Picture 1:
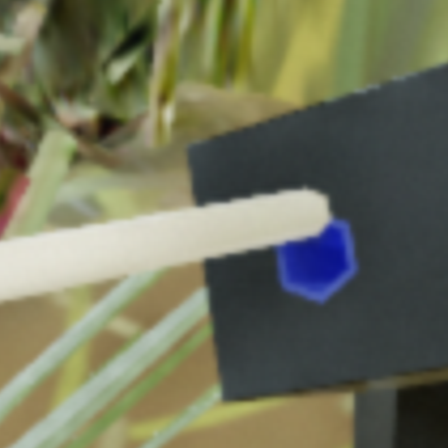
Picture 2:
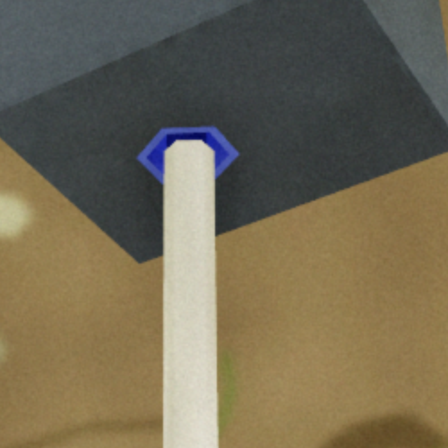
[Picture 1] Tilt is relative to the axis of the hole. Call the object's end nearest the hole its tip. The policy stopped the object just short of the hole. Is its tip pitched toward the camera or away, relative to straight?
Its tip is pitched toward the camera.
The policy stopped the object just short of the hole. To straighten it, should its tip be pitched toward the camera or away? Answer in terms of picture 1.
Its tip should be pitched away from the camera.
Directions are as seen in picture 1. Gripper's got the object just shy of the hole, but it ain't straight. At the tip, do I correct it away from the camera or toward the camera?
Away
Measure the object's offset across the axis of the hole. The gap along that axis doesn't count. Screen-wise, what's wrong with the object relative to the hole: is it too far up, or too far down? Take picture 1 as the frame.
It's too far up on the screen.
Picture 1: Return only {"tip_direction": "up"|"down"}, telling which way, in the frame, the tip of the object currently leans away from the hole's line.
{"tip_direction": "up"}
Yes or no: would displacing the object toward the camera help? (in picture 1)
No
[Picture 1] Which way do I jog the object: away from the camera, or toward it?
away
